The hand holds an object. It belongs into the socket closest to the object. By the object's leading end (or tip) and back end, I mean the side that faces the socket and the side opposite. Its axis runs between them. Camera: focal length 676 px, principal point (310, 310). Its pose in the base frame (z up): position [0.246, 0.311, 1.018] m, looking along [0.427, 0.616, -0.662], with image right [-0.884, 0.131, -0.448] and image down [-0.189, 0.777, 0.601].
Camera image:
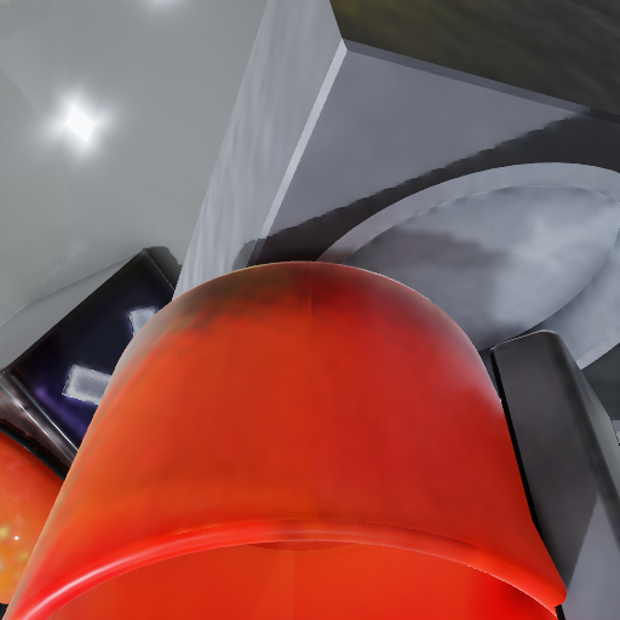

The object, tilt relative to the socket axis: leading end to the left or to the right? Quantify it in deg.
right, 2°

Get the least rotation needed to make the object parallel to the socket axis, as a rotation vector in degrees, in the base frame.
[-18, -5, -10]

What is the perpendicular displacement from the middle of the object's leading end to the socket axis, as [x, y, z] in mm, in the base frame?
[-24.4, 2.4, -17.2]

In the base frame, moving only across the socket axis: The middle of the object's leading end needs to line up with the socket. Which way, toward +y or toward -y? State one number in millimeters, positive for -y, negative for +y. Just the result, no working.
-2

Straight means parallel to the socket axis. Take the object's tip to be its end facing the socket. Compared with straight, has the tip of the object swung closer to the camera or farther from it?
farther
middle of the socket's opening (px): (473, 320)
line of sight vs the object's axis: 41°
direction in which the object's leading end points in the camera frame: [-0.02, -0.53, 0.85]
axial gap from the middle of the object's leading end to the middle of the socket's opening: 13 mm
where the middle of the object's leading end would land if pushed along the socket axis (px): (288, 345)
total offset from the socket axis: 30 mm
